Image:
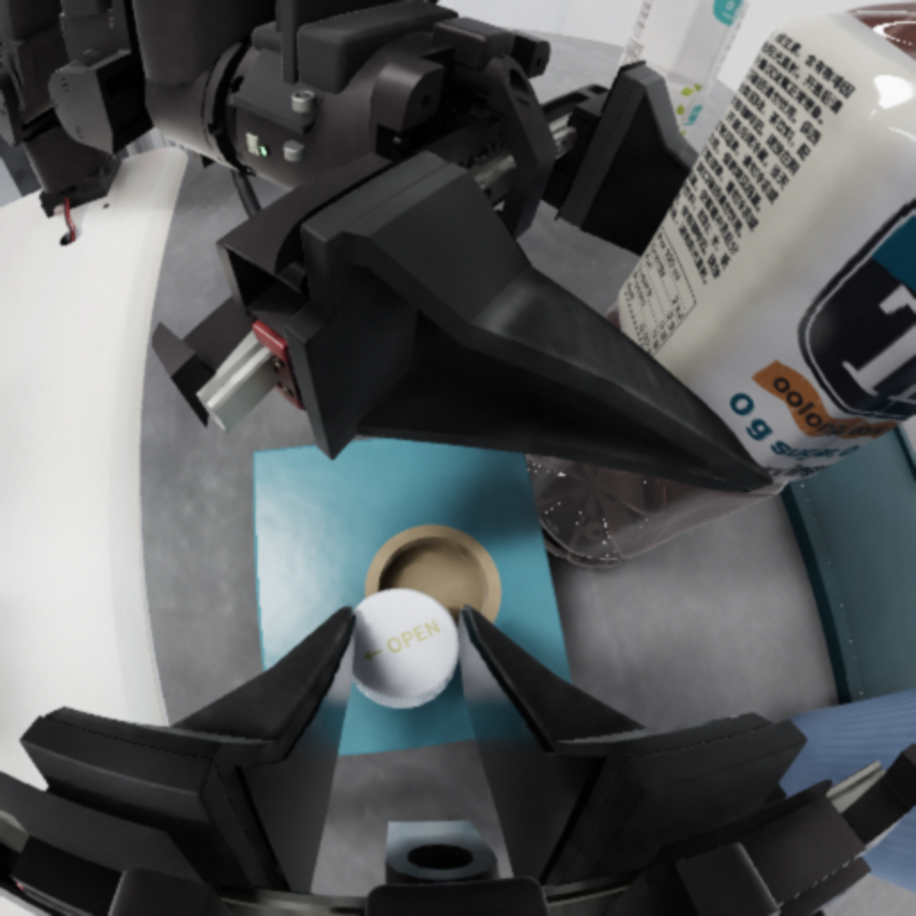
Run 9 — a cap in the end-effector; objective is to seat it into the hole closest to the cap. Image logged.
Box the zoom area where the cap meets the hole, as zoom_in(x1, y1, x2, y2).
zoom_in(190, 500, 530, 840)
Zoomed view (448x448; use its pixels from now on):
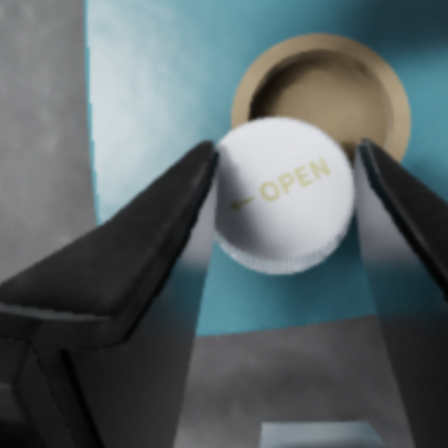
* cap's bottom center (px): (278, 206)
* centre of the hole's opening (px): (321, 119)
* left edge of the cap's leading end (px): (207, 202)
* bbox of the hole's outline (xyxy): [248, 49, 393, 191]
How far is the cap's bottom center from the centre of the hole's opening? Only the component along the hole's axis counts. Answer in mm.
Unclear from nearly end-on: probably 5 to 20 mm. A side view would help.
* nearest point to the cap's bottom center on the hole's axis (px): (324, 114)
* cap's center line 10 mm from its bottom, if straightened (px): (277, 206)
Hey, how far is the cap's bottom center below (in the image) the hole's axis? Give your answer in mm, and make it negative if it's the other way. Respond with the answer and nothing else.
20.3
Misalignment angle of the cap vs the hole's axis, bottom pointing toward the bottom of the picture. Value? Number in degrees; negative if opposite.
16
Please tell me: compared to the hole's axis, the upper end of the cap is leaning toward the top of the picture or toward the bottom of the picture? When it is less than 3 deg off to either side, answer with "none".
up
